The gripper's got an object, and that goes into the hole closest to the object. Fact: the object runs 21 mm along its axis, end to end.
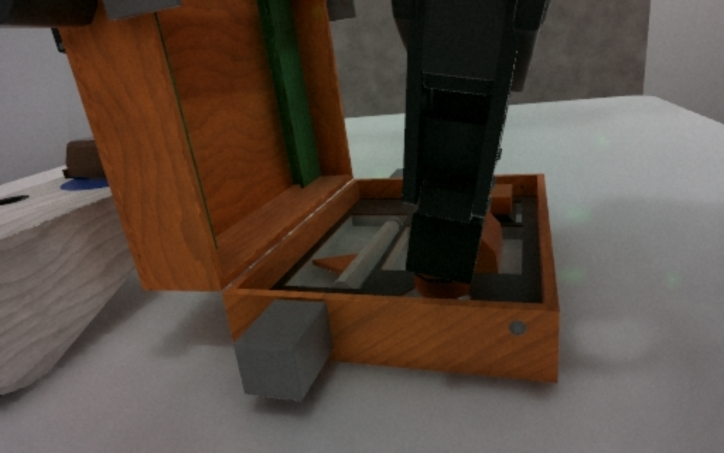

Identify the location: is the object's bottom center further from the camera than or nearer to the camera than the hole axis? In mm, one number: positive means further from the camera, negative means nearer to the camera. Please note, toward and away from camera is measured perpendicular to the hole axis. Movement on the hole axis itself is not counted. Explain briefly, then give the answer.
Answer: Bottom at [443, 289], hole at [435, 295]
Gap along the axis ≈ 1.0 mm
Pushed straight in, it lands at [443, 292]
Its miss has a component of 2.5 px further from the camera
Scale that way ≈ 1.65 px/mm
Offset = 2.5 / 1.65 = 1.5 mm
Answer: +1.5
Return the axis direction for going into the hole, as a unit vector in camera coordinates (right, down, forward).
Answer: [0.11, 0.93, 0.34]
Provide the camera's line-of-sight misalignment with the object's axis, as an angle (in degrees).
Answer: 63°
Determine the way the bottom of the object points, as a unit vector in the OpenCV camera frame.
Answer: [0.12, 0.94, 0.33]
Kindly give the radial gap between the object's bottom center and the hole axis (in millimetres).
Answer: 2.8 mm
